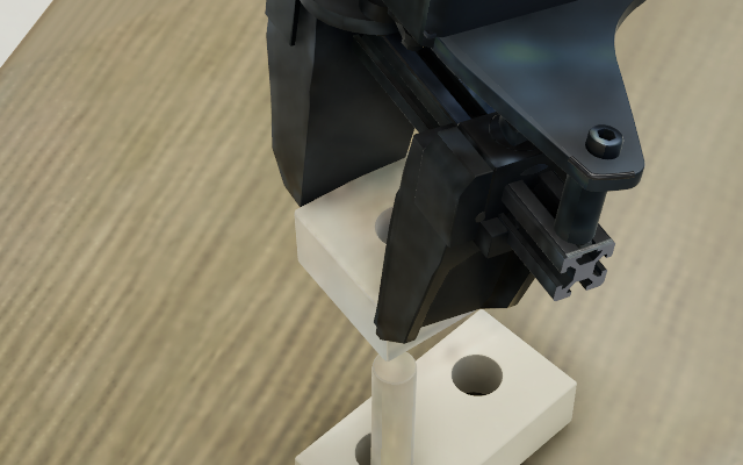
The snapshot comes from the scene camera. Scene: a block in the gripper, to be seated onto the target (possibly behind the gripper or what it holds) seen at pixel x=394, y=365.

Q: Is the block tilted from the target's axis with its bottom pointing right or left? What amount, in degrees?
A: Right, 2°
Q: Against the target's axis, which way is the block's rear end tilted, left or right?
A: Left
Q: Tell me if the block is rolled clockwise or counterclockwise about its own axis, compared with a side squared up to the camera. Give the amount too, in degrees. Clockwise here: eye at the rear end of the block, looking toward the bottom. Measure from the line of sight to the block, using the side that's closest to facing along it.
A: Counterclockwise, 34°
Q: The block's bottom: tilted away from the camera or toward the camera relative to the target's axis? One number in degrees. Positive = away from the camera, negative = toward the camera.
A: 0
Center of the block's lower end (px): [404, 276]
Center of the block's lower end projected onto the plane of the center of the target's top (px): [400, 377]
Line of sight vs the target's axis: 37°
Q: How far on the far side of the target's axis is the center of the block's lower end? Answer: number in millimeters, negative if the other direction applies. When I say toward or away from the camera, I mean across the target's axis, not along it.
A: -3
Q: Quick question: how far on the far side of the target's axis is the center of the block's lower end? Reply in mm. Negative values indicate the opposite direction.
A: -3
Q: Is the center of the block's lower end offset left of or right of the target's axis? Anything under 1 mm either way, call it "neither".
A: Right
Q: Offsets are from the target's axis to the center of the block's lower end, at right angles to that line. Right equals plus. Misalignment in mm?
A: 1 mm
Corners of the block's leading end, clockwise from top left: [296, 261], [420, 194], [513, 291], [386, 364]
